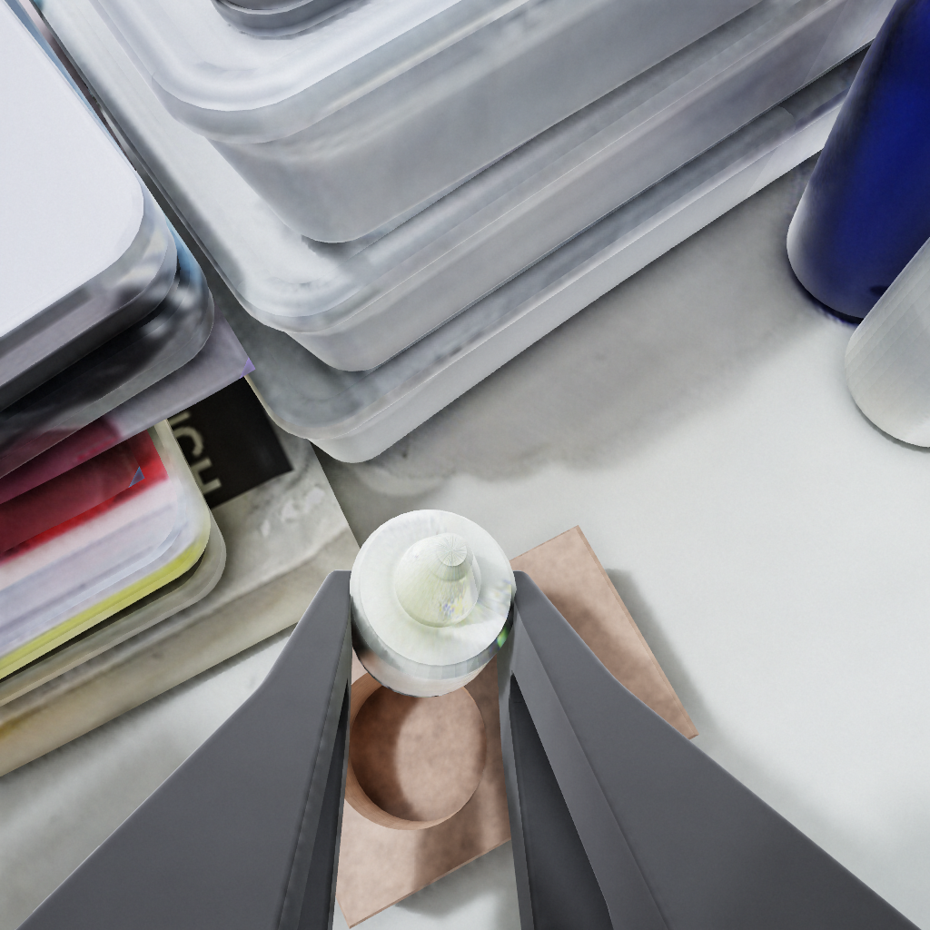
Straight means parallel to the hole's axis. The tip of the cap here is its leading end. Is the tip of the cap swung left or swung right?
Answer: It's swung left.
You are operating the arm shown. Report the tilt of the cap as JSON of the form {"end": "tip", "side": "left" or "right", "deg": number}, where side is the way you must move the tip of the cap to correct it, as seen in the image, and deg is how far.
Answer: {"end": "tip", "side": "right", "deg": 9}
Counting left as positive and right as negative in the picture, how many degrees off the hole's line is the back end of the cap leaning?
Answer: -9°
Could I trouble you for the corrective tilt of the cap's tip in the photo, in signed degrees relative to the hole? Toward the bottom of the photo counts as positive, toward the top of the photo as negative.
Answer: -4°
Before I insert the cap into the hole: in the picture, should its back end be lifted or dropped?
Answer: Dropped
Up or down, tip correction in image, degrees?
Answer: Up 4°
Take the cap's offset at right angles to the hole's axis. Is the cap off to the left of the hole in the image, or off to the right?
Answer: It's off to the right.
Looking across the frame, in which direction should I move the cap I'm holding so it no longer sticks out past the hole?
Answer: To the left.
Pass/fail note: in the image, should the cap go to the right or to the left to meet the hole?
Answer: To the left
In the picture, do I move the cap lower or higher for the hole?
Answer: Move it lower in the picture.
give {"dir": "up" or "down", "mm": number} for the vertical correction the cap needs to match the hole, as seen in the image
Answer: {"dir": "down", "mm": 17}
